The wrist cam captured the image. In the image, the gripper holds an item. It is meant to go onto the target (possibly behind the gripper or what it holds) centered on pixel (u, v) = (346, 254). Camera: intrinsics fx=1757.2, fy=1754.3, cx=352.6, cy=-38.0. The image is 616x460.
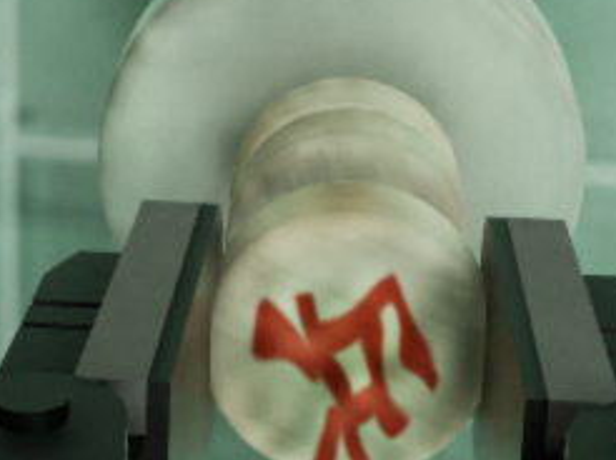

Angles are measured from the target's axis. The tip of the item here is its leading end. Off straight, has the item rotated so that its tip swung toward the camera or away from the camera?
Away from the camera
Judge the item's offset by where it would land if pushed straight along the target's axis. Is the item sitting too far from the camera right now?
No
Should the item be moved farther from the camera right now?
Yes
